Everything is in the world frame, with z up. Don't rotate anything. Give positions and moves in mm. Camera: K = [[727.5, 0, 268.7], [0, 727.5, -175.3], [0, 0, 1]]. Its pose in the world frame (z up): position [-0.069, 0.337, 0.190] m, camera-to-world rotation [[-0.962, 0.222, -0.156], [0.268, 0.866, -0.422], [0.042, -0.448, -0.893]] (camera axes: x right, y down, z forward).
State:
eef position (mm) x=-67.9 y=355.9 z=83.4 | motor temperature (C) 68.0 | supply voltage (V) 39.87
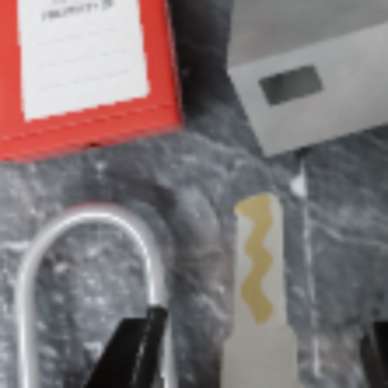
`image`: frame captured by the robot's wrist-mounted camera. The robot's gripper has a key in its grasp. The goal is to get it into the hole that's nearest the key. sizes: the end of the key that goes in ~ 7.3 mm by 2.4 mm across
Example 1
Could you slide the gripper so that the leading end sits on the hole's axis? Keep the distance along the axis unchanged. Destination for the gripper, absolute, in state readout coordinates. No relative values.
x=-73.2 y=358.8 z=82.4
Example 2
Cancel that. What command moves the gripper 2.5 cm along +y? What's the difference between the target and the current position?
x=0.0 y=25.0 z=0.0
